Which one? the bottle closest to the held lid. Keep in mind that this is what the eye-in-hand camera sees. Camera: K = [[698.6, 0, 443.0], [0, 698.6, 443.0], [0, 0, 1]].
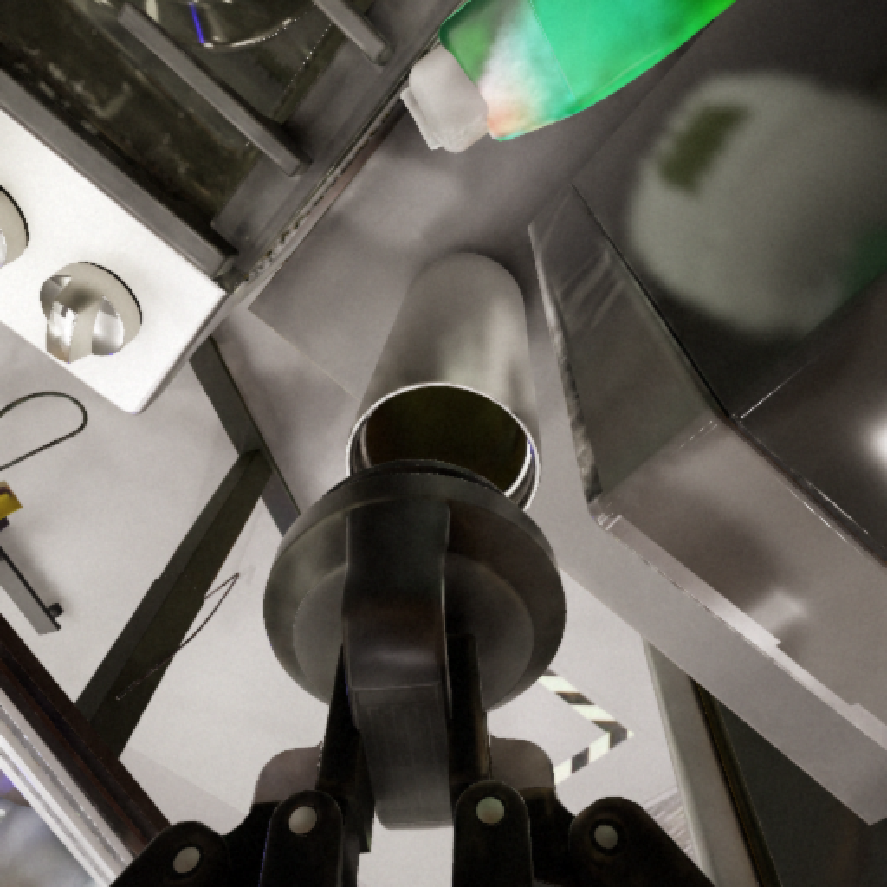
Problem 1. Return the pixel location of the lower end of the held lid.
[418, 551]

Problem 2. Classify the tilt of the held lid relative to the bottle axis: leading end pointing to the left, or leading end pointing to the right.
left

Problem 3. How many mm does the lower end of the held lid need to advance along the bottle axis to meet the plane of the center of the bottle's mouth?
66 mm

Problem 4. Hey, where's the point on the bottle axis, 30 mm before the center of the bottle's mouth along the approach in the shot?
[435, 516]

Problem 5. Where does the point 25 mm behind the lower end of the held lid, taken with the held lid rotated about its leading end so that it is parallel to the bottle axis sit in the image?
[408, 610]

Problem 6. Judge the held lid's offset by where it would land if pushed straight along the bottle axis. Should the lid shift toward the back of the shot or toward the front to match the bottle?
Toward the back

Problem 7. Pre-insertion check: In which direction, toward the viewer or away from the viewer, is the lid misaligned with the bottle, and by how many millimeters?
Toward the viewer, 12 mm

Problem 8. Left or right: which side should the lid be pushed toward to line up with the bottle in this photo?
right

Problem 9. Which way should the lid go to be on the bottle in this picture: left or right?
right

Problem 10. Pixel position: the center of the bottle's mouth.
[441, 471]

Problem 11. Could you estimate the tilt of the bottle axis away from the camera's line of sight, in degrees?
31

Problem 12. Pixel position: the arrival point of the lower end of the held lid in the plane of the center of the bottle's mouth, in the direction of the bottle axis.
[436, 441]

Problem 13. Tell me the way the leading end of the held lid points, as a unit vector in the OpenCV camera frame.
[0.00, -0.48, 0.88]

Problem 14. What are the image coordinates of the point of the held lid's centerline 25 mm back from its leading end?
[415, 611]
